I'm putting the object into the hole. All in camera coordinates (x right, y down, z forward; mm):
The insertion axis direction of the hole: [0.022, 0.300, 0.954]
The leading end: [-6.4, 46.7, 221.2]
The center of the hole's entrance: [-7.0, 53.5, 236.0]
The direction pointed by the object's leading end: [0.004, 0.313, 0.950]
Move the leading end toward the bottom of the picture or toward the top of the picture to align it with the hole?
Down

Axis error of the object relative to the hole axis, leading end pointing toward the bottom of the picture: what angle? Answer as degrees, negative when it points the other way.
1

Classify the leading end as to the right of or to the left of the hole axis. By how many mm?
Right, 1.0 mm

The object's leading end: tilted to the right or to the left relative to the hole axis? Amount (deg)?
Left, 1°
